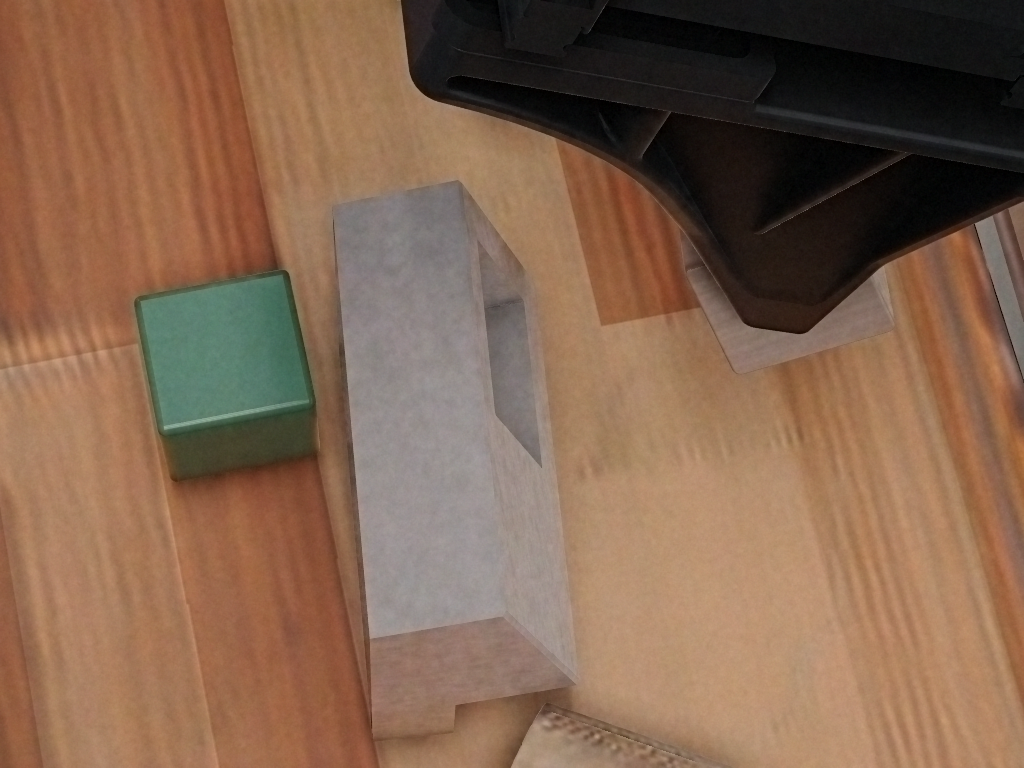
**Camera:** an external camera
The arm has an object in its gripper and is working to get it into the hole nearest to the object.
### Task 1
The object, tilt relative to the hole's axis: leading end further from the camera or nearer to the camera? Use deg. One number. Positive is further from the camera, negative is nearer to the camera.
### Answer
1
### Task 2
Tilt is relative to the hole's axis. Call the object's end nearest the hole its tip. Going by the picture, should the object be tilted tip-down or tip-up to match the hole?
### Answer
tip-up
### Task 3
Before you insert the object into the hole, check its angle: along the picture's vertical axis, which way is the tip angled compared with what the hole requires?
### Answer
Down
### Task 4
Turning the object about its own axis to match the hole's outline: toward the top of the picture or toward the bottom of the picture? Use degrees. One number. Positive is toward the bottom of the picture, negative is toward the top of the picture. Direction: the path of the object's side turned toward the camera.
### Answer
21
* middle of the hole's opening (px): [510, 355]
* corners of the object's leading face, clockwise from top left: [665, 147], [717, 254], [735, 377], [682, 271]
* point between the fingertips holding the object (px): [758, 255]
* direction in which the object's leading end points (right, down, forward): [-0.93, 0.28, 0.23]
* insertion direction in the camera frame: [-0.96, 0.18, 0.21]
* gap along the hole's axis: 36.0 mm
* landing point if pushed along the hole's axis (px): [501, 301]
